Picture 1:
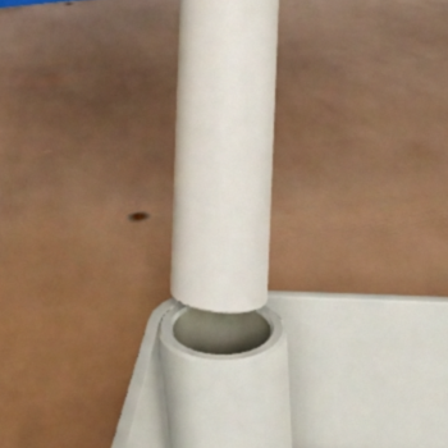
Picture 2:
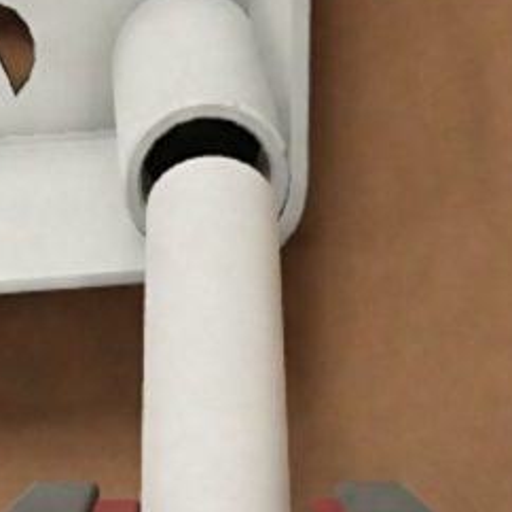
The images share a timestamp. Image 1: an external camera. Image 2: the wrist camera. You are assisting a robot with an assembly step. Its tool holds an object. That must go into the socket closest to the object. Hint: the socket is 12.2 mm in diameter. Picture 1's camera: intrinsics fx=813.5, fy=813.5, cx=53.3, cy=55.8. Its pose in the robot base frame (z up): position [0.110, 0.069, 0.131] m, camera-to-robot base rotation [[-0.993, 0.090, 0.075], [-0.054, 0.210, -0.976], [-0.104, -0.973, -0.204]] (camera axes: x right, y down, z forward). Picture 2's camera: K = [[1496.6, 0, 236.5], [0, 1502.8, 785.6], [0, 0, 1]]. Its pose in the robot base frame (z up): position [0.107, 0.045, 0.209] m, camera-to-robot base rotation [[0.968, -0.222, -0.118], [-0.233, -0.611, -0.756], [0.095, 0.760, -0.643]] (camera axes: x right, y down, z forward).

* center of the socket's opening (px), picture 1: (221, 325)
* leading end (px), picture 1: (218, 297)
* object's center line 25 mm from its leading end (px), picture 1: (225, 103)
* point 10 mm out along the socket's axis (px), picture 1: (216, 254)
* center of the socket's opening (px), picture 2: (206, 184)
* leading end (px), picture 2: (212, 209)
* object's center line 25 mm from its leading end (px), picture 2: (214, 412)
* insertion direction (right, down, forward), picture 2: [-0.10, -0.76, 0.64]
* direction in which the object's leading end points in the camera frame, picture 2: [-0.02, -0.87, 0.49]
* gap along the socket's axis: 3.8 mm
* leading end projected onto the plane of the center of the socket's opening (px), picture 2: (208, 189)
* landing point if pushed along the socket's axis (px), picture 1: (219, 323)
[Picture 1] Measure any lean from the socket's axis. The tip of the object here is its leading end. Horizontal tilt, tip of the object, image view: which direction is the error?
Left
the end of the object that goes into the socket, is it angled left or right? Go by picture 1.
left
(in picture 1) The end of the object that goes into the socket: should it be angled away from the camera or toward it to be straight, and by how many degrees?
Away from the camera, 11°
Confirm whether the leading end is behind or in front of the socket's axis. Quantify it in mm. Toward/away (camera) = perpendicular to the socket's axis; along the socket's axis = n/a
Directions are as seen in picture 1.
behind, 0.5 mm
